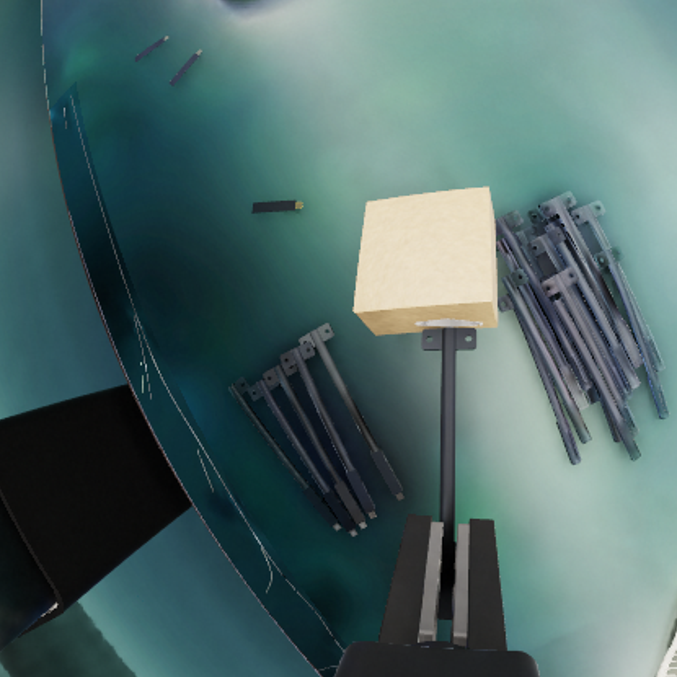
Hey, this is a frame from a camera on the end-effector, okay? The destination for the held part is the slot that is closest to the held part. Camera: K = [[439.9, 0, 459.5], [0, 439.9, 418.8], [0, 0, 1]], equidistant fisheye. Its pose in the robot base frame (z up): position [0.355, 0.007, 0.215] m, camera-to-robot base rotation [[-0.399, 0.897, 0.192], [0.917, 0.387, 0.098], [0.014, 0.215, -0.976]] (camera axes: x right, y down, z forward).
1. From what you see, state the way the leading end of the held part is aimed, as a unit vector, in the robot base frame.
[-0.85, -0.36, -0.38]

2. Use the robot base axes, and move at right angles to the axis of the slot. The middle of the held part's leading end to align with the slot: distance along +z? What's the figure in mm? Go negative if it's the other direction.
-3.3

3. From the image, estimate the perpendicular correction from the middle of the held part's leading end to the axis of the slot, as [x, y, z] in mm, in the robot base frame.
[1.4, 0.4, -3.3]

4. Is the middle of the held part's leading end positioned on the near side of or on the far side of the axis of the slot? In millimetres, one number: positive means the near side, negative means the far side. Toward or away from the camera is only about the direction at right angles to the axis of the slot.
3.6

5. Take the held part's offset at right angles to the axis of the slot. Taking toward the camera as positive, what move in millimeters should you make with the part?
-3.6 mm

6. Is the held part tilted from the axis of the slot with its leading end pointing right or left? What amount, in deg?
0°
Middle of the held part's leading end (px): [449, 328]
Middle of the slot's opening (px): [448, 323]
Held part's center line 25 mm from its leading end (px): [448, 402]
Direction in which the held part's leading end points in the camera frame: [0.01, -0.98, 0.18]
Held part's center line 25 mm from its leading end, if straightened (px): [448, 401]
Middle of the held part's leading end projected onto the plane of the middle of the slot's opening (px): [449, 318]
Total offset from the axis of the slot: 3.6 mm
